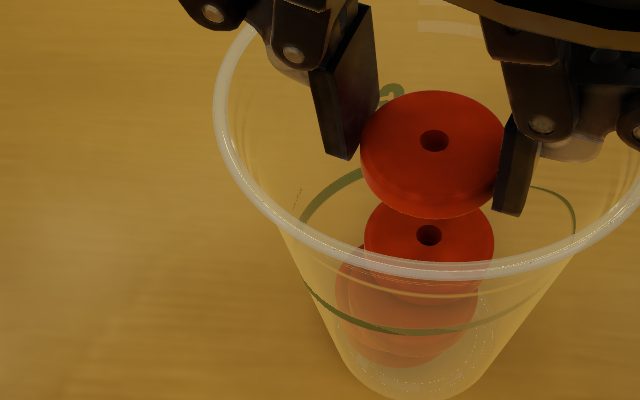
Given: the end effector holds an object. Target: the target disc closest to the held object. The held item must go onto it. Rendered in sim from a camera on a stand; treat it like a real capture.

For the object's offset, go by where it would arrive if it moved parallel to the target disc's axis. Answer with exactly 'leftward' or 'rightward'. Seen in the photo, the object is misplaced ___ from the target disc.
leftward
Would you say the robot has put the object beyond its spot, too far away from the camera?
Yes
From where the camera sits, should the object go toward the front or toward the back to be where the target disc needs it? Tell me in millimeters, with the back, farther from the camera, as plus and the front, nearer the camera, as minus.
-3.1 mm
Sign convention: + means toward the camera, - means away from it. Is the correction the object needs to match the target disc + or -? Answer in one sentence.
The correction is +.
